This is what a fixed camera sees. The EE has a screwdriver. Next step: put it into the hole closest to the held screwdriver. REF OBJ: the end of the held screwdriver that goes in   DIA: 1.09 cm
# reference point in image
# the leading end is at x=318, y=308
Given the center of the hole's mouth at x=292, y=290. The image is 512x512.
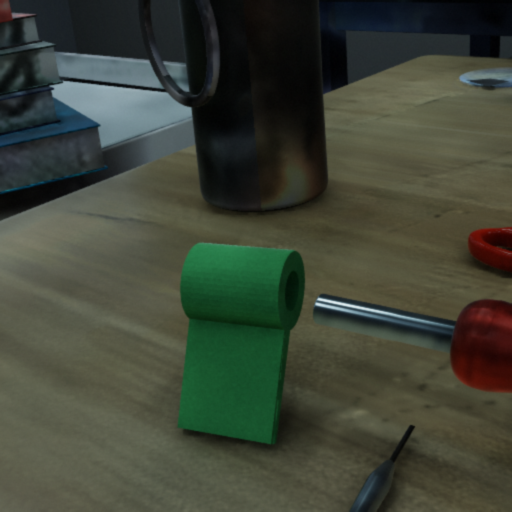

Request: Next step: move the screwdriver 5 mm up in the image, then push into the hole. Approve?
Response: No. Tilt the screwdriver's tail end 6° up in the image and 5° farther from the camera, pivoting on its leading end. Then make that move, and guide it straight in.

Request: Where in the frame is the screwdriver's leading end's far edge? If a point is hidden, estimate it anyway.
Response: x=324, y=309

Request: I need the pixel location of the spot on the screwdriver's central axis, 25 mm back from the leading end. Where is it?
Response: x=387, y=323

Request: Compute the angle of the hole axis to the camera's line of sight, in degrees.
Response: 71

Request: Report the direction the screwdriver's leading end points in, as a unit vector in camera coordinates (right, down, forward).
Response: [-0.87, -0.16, 0.46]

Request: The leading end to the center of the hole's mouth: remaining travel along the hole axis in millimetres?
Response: 10 mm

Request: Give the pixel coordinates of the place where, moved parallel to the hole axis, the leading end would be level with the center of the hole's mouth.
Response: x=290, y=305

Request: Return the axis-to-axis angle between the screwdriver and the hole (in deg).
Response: 8
